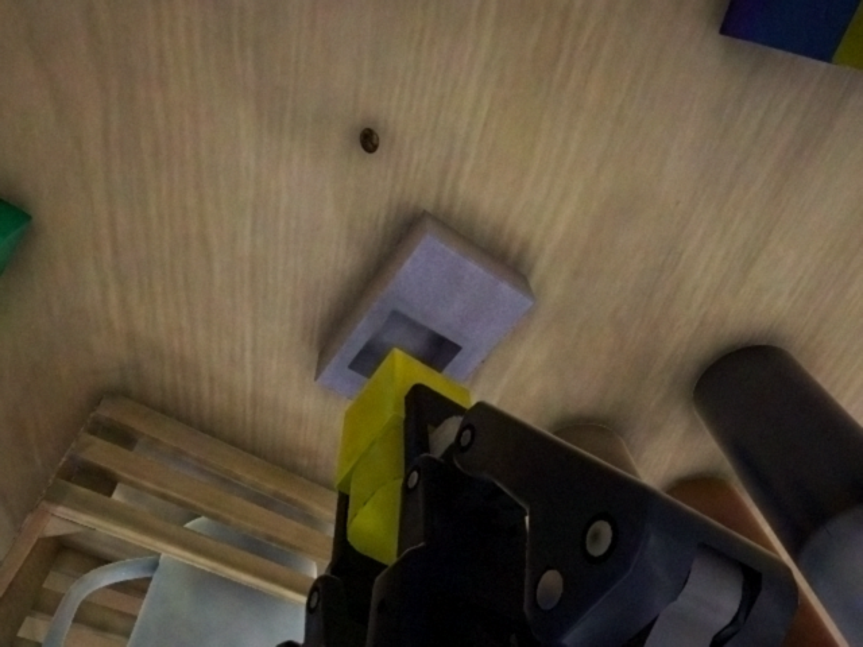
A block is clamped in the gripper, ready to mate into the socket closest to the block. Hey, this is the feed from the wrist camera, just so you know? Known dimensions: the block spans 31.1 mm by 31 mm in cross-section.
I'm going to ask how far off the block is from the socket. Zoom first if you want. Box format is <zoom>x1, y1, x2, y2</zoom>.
<zoom>240, 200, 500, 460</zoom>
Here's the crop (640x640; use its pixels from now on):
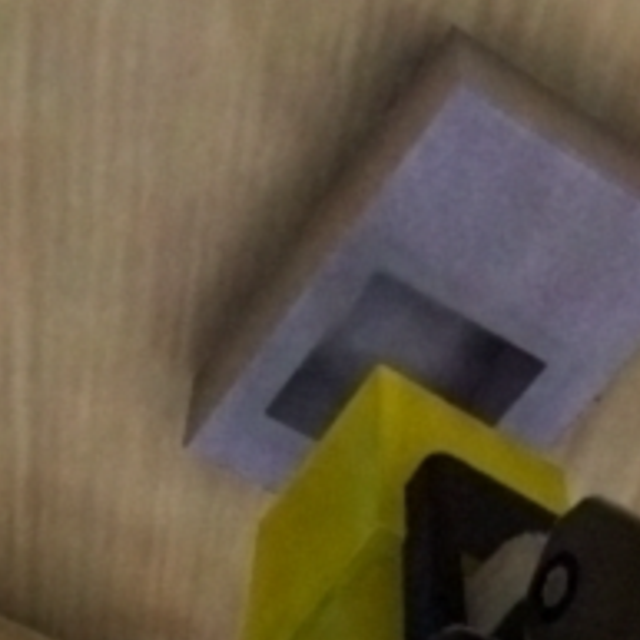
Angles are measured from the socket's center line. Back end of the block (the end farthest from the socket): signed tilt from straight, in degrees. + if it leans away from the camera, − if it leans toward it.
-7.0°
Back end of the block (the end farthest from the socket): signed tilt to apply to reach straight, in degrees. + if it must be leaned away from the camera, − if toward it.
7.0°
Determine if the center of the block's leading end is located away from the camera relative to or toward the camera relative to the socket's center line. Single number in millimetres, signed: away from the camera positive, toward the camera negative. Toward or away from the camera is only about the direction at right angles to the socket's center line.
-3
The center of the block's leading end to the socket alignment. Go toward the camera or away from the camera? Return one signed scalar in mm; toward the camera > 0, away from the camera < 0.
-3
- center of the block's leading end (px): (410, 499)
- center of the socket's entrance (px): (404, 388)
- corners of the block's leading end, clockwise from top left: (379, 362), (566, 472), (438, 625), (255, 527)
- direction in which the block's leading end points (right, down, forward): [-0.06, -0.43, 0.90]
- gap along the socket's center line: 31 mm
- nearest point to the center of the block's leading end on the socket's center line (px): (410, 518)
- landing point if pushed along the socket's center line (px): (405, 371)
